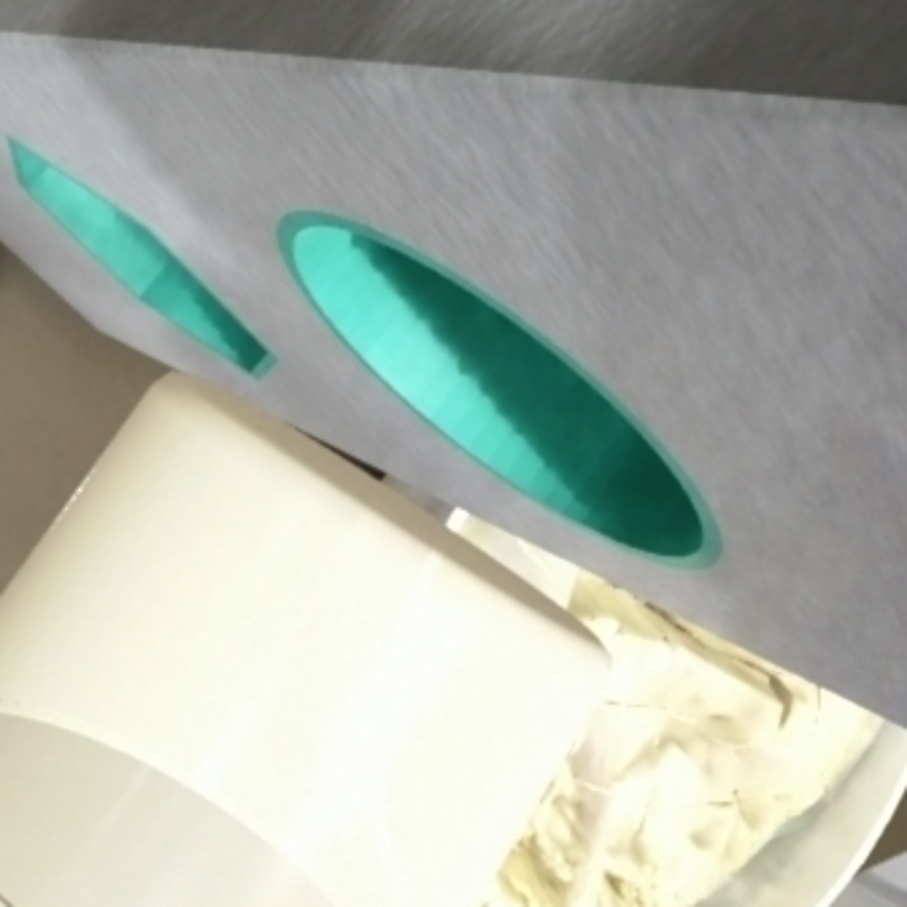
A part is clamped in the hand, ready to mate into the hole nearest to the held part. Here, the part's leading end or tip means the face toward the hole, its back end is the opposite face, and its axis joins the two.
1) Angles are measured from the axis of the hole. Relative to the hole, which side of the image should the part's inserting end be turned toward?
Right
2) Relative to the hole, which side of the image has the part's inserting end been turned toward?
Left
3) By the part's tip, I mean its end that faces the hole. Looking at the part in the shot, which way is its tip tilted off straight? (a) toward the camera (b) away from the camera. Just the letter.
a
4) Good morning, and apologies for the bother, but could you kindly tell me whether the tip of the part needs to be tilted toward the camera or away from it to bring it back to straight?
Away
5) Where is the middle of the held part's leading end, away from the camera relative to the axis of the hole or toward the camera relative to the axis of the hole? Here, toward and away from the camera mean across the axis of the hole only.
Toward
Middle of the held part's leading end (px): (399, 506)
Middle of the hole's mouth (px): (491, 401)
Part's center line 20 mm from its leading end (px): (268, 707)
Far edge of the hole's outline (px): (458, 443)
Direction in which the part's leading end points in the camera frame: [0.55, -0.84, -0.05]
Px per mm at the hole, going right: 10.7
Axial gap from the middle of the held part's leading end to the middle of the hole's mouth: 1.5 cm
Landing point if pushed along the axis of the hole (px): (508, 367)
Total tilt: 12°
